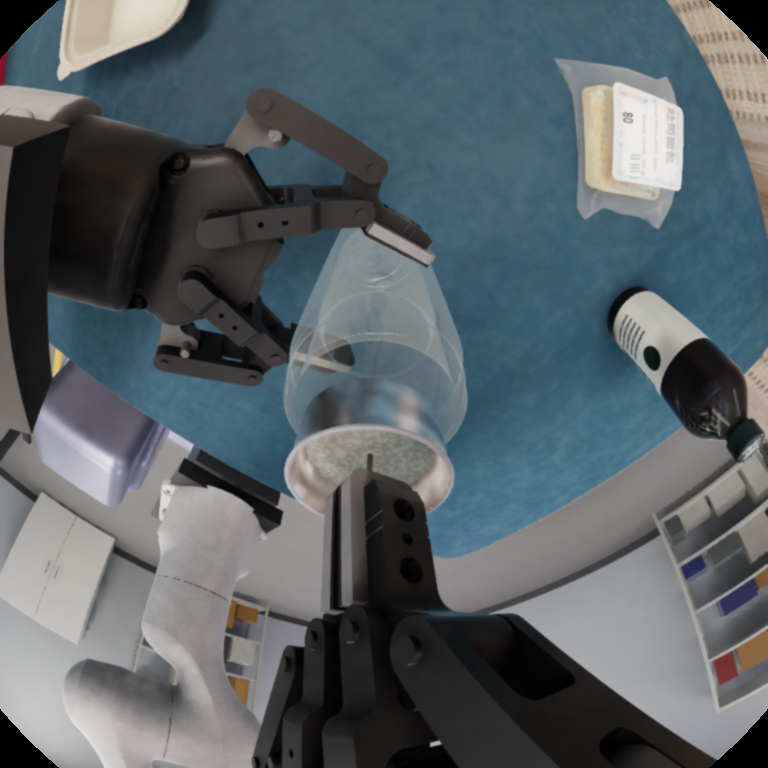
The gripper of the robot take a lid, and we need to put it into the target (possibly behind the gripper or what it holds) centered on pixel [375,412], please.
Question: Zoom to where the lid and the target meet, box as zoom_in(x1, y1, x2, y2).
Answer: zoom_in(210, 240, 530, 560)
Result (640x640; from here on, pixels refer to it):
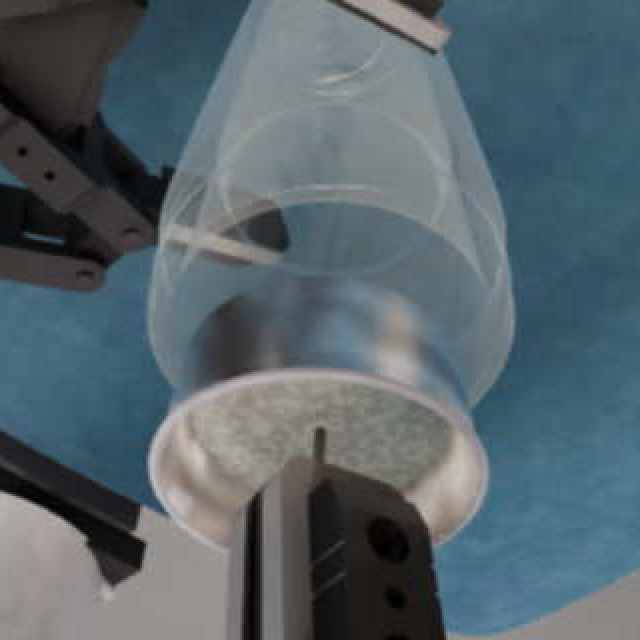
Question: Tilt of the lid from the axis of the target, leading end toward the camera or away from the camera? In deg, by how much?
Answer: 0°
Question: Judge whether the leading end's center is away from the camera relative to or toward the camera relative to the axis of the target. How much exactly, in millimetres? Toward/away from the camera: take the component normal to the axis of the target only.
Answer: 7.9 mm away
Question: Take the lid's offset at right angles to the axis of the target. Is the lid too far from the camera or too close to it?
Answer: Too far from the camera, by 7.9 mm.
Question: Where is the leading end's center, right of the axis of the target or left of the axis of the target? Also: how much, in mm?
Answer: 1.2 mm left
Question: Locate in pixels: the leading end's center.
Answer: (322, 388)
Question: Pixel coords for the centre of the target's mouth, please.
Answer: (331, 344)
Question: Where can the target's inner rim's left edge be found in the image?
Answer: (169, 337)
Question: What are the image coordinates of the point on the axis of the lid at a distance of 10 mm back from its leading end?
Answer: (320, 432)
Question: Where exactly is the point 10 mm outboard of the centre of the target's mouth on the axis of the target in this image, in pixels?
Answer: (329, 388)
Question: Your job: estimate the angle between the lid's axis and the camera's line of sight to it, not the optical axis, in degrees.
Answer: 46
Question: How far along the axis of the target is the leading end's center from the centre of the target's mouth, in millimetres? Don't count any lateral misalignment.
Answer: 2.5 mm
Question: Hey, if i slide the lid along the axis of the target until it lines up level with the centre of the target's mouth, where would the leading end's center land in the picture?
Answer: (322, 377)
